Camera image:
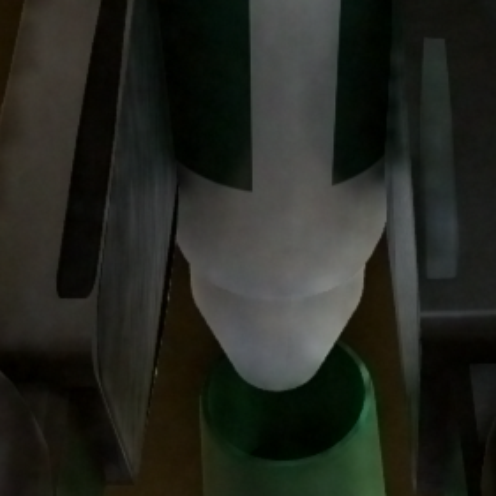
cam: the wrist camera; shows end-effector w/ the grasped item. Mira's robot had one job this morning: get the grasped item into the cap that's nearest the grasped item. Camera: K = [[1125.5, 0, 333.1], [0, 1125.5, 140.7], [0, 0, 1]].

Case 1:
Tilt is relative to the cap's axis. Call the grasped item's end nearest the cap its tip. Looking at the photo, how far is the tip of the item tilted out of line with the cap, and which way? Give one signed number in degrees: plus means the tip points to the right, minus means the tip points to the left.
-3°
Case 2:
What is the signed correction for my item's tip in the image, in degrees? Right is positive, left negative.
3°
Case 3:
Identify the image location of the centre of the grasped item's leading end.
[277, 354]
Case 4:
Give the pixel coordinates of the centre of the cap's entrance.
[286, 392]
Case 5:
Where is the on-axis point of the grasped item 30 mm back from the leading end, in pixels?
[278, 91]
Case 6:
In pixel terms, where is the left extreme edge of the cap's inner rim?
[207, 399]
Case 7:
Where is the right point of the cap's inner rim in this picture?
[365, 384]
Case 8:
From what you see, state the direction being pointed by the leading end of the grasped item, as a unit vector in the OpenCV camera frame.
[-0.04, 0.76, 0.65]
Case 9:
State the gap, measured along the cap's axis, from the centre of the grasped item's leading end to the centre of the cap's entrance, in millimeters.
5.4 mm
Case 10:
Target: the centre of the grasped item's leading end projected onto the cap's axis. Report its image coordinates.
[283, 355]
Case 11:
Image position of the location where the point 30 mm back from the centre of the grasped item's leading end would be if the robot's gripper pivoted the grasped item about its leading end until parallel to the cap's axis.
[255, 92]
